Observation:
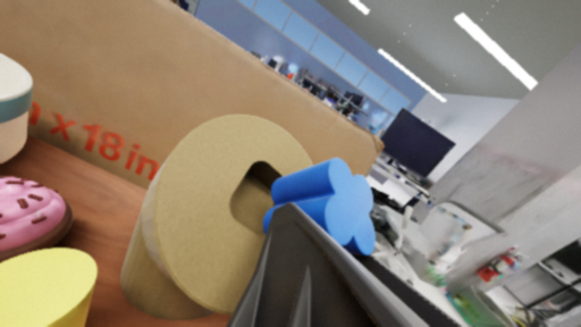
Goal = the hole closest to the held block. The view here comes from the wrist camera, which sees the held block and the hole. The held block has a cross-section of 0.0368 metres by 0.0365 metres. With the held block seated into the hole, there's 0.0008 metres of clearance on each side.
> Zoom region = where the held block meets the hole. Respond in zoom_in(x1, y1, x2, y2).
zoom_in(200, 117, 410, 327)
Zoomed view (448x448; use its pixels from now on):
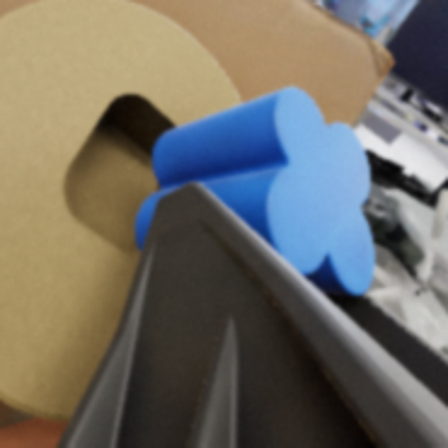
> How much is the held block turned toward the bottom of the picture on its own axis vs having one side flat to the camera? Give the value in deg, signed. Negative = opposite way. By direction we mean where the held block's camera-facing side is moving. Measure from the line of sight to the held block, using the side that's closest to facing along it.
-23
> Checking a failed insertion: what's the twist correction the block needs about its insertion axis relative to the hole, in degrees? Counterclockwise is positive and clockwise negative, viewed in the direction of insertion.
-14°
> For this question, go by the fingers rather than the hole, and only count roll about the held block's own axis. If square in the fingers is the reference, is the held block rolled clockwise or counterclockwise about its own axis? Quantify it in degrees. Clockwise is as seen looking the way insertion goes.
counterclockwise, 5 degrees
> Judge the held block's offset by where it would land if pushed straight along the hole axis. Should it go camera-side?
Yes.
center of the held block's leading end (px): [197, 205]
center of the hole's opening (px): [145, 176]
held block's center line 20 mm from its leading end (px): [253, 197]
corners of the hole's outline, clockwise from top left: [125, 79], [212, 159], [165, 280], [46, 200]
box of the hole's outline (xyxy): [46, 79, 212, 280]
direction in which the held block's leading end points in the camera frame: [-0.66, 0.28, 0.70]
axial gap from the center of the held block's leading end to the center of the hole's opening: 5.3 mm
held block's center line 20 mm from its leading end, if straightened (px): [254, 199]
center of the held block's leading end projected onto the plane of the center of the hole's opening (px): [184, 206]
